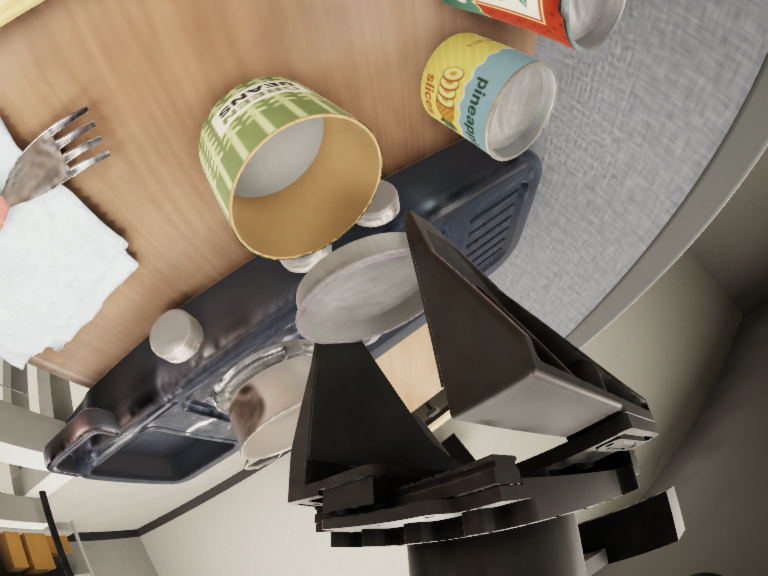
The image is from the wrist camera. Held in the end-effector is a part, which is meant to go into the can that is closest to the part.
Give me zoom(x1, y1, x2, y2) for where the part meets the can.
zoom(130, 30, 500, 400)
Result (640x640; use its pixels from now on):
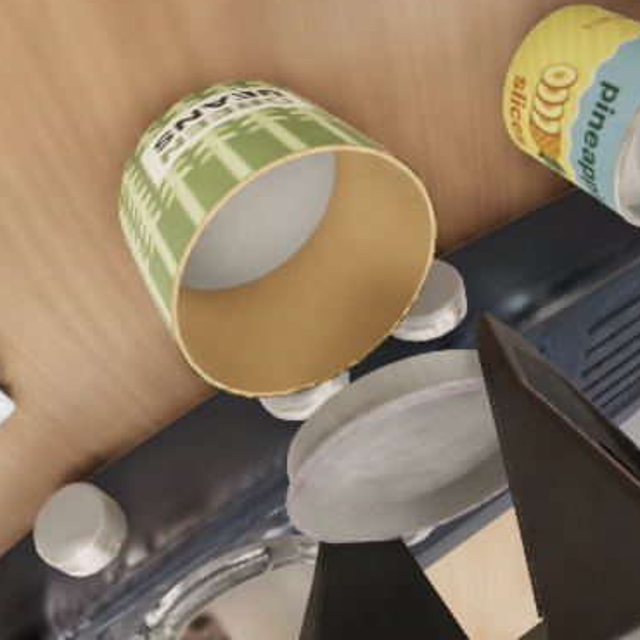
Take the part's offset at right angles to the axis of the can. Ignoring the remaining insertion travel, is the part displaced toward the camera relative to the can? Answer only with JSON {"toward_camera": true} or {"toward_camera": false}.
{"toward_camera": false}
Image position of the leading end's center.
(410,436)
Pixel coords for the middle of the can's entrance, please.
(314,283)
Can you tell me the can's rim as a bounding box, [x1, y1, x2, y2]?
[176, 150, 430, 392]
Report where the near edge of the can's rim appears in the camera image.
(239,188)
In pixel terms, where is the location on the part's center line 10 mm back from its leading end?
(426,472)
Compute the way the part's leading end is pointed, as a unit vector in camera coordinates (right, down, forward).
[-0.36, -0.81, 0.46]
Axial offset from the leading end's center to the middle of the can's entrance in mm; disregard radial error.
26.1 mm
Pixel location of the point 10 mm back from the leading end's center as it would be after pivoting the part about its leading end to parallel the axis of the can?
(435,467)
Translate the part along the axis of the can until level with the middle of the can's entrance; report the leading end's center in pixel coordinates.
(354,366)
